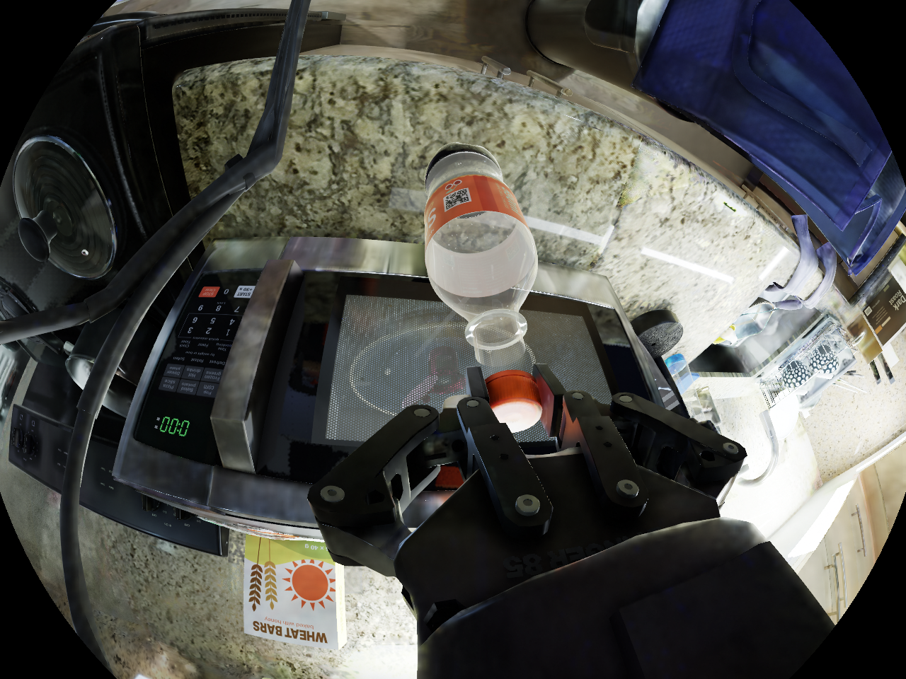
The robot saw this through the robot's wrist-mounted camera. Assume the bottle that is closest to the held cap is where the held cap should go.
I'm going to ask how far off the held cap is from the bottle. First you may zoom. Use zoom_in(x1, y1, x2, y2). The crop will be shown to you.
zoom_in(430, 260, 640, 470)
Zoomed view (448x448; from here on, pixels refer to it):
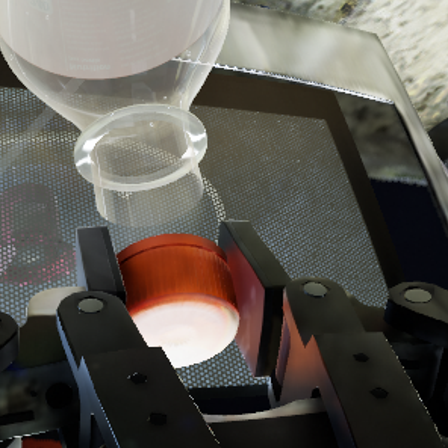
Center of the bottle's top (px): (141,153)
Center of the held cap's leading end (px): (166,276)
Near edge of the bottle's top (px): (132,110)
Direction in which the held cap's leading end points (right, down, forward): [-0.01, -0.67, 0.74]
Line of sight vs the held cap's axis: 51.8°
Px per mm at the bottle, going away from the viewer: 2.5
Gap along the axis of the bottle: 29 mm
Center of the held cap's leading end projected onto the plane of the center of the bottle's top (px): (147,174)
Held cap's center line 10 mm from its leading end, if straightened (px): (173,315)

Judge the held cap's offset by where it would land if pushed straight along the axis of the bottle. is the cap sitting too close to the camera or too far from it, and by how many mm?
too far from the camera, 9 mm

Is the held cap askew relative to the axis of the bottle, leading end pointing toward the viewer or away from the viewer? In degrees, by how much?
11.7° away

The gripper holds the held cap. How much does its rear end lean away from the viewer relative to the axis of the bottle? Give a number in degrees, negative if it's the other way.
-11.7

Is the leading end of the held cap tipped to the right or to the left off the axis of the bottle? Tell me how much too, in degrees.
0.8° right

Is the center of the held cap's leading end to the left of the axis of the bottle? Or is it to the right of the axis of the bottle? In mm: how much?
0 mm
